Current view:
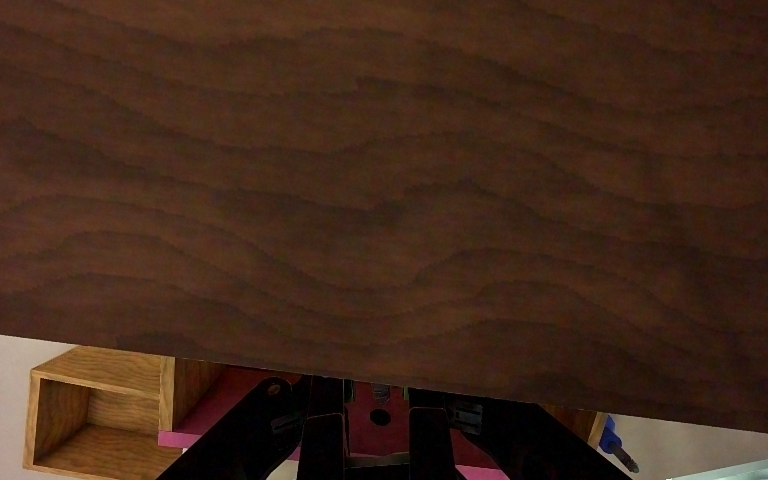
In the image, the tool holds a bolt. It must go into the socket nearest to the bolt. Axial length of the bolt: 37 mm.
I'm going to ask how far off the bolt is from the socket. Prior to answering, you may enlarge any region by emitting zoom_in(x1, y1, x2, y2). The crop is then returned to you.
zoom_in(310, 350, 410, 450)
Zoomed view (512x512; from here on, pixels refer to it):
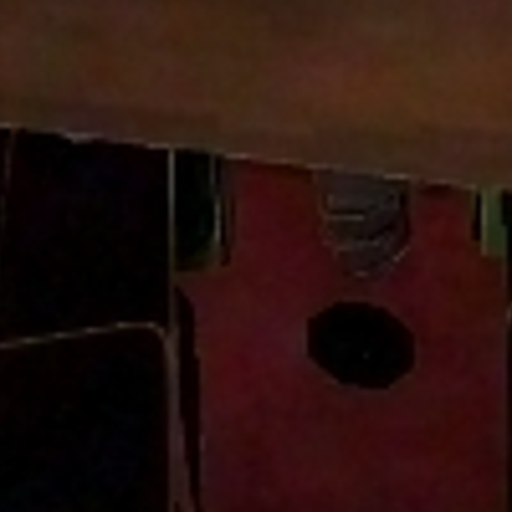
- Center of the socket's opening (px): [362, 337]
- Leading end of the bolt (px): [368, 266]
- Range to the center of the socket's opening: 18.4 cm
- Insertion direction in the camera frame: [-0.16, 0.97, 0.17]
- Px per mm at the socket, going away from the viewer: 7.2
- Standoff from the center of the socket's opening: 9 mm
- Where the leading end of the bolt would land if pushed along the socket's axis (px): [354, 340]
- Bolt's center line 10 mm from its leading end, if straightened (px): [384, 182]
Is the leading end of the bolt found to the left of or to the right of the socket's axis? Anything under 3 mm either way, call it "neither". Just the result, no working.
neither
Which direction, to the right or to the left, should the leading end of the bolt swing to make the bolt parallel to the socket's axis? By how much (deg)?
Left, 13 degrees
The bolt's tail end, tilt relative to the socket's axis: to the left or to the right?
Left
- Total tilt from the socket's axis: 13 degrees
